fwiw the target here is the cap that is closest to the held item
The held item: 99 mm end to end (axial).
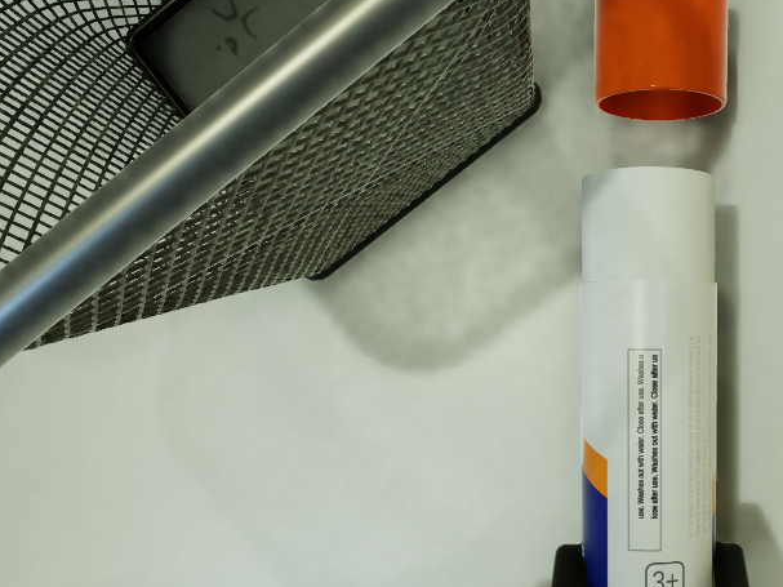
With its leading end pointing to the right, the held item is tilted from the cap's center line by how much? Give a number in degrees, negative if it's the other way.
-0.5
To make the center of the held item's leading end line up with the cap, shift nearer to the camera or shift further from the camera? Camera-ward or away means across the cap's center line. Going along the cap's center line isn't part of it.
further
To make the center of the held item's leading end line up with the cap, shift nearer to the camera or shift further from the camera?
further
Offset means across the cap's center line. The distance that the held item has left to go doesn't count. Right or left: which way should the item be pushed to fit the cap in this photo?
It should be pushed to the right.
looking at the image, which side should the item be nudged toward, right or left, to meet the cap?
right
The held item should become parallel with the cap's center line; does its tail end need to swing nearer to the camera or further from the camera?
further
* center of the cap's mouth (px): [660, 105]
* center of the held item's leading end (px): [648, 180]
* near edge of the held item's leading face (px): [647, 166]
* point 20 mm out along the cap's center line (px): [659, 203]
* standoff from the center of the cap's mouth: 17.8 mm
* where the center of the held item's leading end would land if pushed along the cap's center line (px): [649, 82]
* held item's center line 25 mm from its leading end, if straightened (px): [647, 314]
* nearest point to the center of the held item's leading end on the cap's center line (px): [659, 192]
